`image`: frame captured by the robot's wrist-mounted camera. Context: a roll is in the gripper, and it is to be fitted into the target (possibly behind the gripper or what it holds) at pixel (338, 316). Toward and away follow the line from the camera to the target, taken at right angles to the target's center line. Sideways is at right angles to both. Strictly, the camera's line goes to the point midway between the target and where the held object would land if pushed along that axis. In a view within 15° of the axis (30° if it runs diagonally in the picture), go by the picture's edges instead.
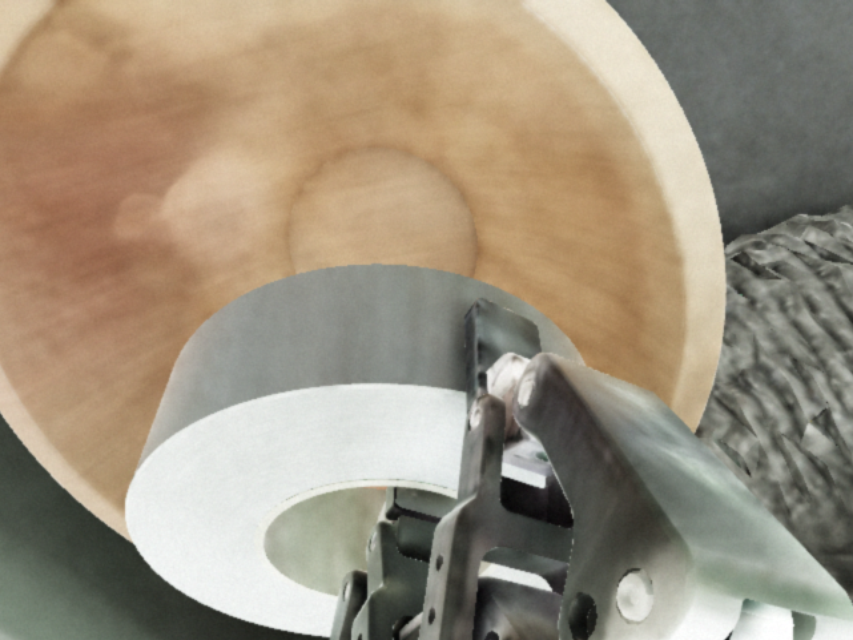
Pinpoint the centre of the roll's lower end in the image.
(385, 433)
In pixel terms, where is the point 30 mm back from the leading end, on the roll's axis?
(384, 502)
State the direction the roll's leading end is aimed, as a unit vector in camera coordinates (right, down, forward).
[-0.03, -0.73, 0.68]
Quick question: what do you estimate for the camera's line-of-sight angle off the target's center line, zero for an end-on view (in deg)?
28 deg
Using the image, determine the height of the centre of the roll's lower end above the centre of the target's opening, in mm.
65 mm
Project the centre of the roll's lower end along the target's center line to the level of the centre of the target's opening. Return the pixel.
(411, 355)
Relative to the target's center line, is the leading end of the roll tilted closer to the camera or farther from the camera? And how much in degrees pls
Closer, 12 deg
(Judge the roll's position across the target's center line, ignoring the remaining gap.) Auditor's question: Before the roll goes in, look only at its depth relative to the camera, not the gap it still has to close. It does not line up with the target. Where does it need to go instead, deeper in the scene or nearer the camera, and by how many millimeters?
Nearer the camera, 2 mm
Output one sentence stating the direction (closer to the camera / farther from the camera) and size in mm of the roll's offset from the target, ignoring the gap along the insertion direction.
The roll is 2 mm farther from the camera.
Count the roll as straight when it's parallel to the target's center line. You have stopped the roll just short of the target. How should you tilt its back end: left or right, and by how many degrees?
Left, 15°
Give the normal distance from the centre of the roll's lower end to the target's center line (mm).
38 mm
